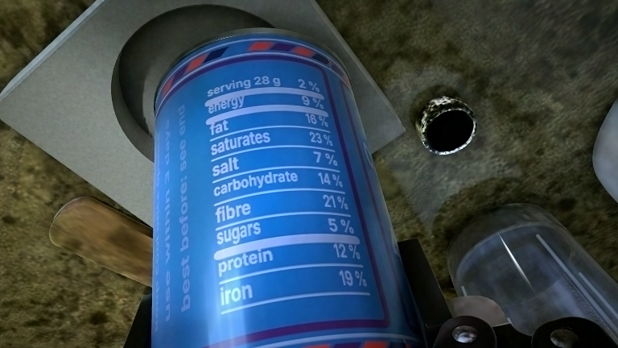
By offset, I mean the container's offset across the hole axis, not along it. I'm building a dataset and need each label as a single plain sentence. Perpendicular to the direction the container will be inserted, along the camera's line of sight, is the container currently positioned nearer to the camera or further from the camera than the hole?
It is positioned nearer to the camera.

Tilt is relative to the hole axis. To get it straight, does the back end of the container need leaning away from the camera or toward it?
Toward the camera

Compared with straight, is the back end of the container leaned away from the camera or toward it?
Away from the camera

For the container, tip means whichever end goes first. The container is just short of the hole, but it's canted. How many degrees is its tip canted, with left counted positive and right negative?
+4°

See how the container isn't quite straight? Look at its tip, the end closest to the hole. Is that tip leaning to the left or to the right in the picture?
Left

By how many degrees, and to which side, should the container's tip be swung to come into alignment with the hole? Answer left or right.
4 degrees, right

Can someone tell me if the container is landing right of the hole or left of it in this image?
It's landing right of it.
